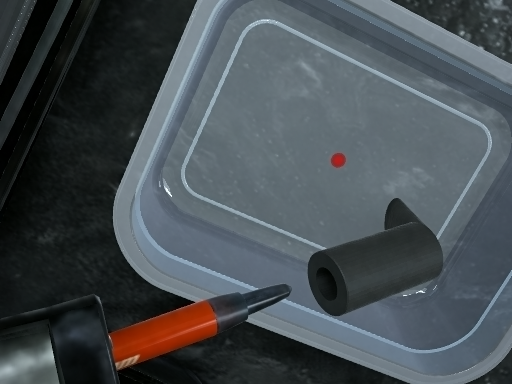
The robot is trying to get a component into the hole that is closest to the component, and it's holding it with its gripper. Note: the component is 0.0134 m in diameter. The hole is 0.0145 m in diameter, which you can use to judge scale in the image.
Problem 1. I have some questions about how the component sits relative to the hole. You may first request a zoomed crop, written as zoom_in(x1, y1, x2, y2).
zoom_in(210, 160, 420, 370)
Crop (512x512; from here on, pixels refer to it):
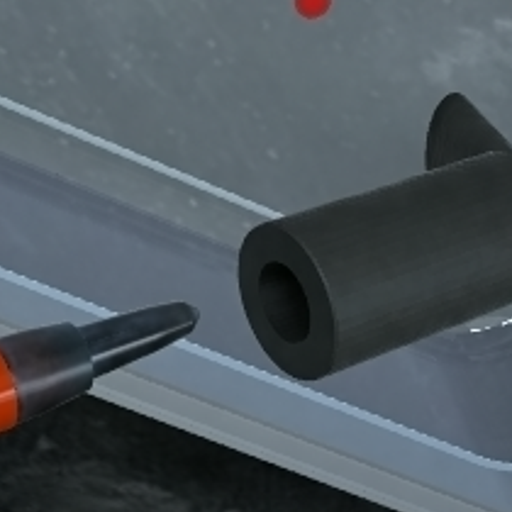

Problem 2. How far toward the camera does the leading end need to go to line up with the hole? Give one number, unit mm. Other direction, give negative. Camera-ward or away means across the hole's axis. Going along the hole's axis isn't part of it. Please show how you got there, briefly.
Leading end at [197, 312], hole at [283, 302]
Gap along the axis ≈ 18.3 mm
Pushed straight in, it lands at [287, 281]
Its miss has a component of 10.9 px toward the camera
Scale that way ≈ 3.12 px/mm
Offset = 10.9 / 3.12 = 3.5 mm
Answer: -3.5

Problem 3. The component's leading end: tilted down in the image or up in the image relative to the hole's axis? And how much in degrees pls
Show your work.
Leading end at [197, 312]
30 mm back along its center line: [34, 371]
If it were straight, that would be at [32, 368]
The difference has a component of 2.9 px down in the image
At about 6.69 px/mm, that's 2.9 / 6.69 = 0.4 mm
Its tail end leans asin(0.4 / 30) = 1° that way, so its leading end points up in the image
Answer: Up, 1°
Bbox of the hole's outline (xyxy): [258, 261, 310, 343]
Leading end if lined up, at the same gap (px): [193, 334]
